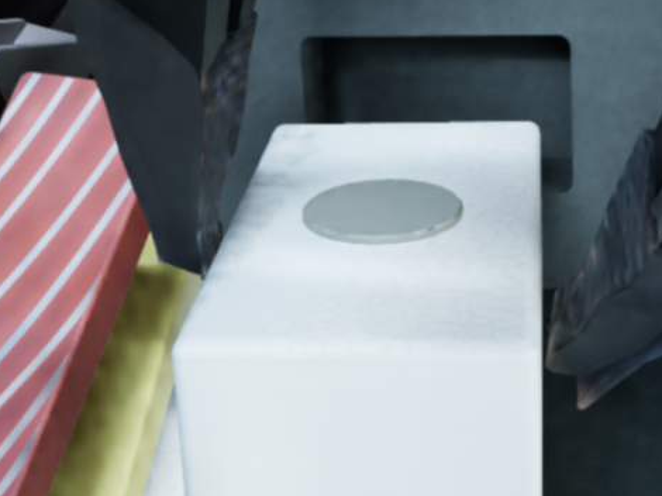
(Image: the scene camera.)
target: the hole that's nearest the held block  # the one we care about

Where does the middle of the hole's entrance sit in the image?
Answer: (436, 114)
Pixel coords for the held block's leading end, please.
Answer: (408, 194)
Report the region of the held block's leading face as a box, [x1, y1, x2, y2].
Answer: [274, 118, 541, 267]
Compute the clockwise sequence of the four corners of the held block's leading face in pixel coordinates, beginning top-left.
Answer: (274, 121), (539, 118), (541, 267), (283, 267)
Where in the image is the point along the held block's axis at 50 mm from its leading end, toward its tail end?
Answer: (375, 353)
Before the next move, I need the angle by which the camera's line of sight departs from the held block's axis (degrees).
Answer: 21°
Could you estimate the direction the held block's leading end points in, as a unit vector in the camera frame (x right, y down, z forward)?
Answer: [0.12, -0.33, 0.94]
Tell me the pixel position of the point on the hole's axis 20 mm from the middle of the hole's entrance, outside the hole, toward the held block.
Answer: (414, 167)
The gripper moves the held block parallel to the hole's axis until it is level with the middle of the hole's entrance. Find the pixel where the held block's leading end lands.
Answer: (416, 176)
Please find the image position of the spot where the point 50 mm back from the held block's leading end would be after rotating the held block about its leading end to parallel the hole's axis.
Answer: (339, 365)
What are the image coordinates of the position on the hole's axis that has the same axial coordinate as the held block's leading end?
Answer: (429, 132)
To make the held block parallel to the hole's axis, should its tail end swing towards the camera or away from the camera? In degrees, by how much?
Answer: away, 4°
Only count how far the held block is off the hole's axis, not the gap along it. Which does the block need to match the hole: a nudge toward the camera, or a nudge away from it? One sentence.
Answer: It needs a nudge toward the camera.
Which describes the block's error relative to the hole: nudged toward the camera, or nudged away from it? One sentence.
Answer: It's nudged away from the camera.
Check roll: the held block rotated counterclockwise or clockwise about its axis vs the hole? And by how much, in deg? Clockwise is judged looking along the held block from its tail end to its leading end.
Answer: clockwise, 1°
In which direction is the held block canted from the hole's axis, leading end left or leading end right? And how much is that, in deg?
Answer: left, 4°
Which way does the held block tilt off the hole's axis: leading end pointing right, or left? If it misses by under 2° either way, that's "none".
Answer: left
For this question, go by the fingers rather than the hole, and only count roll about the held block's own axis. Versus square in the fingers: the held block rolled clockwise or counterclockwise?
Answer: counterclockwise
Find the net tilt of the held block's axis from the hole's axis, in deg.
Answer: 5°
